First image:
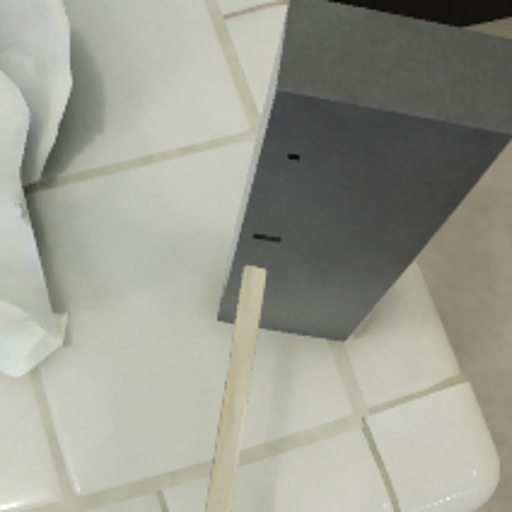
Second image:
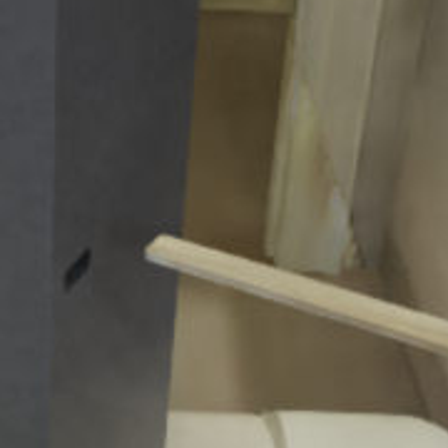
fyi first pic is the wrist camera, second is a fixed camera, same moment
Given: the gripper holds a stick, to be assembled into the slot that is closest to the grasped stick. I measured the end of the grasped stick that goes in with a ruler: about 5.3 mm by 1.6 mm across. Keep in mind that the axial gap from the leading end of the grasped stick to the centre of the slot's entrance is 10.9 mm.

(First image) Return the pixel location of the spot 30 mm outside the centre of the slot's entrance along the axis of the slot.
(248, 361)
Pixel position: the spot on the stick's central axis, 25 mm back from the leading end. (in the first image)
(237, 377)
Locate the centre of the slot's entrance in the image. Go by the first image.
(266, 238)
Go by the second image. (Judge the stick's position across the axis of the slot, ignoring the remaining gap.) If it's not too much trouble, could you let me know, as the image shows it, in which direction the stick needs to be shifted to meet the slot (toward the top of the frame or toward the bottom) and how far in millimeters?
Toward the bottom of the frame, 5.6 mm
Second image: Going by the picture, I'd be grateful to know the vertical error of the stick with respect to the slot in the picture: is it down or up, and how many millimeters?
Up, 5.6 mm
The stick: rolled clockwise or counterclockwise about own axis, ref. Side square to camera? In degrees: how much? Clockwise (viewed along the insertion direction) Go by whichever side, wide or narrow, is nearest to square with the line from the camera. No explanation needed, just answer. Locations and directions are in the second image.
Counterclockwise, 31°
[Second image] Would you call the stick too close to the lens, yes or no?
Yes
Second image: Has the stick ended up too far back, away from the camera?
No
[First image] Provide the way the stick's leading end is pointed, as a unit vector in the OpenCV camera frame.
[0.15, -0.89, 0.43]
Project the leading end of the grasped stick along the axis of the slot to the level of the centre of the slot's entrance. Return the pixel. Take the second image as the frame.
(70, 219)
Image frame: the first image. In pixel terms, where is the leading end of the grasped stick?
(255, 267)
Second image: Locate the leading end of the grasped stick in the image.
(152, 246)
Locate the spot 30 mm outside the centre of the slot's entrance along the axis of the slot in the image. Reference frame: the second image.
(307, 349)
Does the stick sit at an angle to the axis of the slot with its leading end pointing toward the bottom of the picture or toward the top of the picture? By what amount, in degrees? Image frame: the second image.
Up, 1°
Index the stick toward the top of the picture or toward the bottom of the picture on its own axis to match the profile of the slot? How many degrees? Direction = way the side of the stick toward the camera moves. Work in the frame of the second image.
Down, 7°
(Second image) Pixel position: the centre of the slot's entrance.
(77, 270)
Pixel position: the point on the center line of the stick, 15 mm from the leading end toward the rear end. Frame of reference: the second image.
(274, 287)
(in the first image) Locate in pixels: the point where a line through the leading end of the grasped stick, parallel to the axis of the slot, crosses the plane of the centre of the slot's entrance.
(262, 222)
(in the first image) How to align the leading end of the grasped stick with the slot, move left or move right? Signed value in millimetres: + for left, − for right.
-1.6
